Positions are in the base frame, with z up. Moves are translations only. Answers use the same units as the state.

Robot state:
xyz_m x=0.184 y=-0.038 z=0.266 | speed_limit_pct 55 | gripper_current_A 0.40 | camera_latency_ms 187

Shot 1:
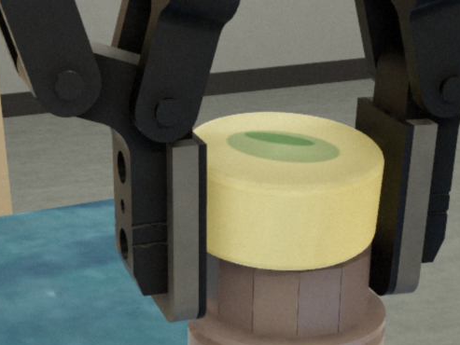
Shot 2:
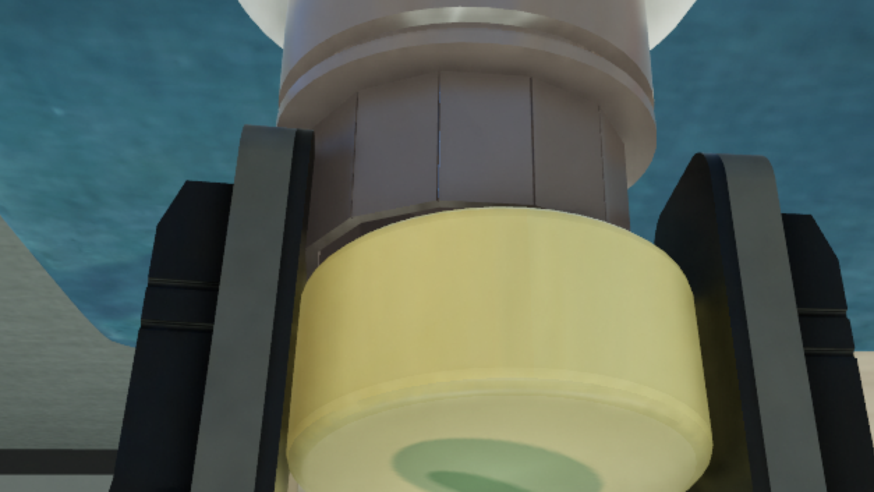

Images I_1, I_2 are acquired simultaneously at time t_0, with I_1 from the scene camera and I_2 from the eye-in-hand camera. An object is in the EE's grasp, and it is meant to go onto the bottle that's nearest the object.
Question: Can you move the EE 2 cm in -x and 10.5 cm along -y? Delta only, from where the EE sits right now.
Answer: x=-0.020 y=-0.105 z=0.000
